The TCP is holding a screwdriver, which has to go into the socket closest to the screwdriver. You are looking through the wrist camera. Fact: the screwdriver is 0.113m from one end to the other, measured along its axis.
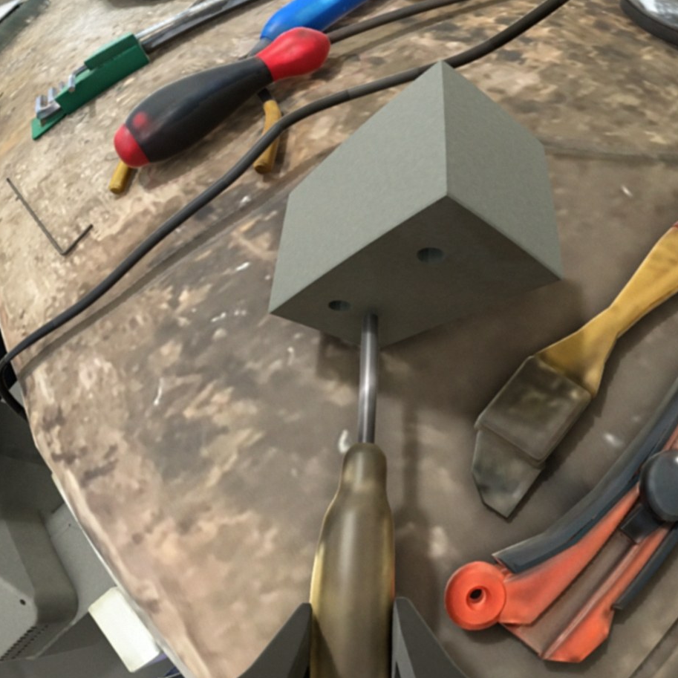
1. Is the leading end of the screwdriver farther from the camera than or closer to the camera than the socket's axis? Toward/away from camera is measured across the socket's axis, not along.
farther
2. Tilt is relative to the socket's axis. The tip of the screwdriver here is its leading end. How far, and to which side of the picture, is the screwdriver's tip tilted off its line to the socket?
3° to the left
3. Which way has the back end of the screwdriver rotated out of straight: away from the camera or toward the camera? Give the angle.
Toward the camera, 6°
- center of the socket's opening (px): [339, 305]
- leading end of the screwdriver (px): [370, 315]
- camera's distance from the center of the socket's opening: 13.3 cm
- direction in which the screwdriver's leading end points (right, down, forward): [0.04, -0.96, 0.28]
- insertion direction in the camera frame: [0.09, -0.98, 0.18]
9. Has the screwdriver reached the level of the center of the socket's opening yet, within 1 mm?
yes
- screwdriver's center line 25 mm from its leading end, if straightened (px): [363, 401]
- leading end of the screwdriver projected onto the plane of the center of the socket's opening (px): [370, 312]
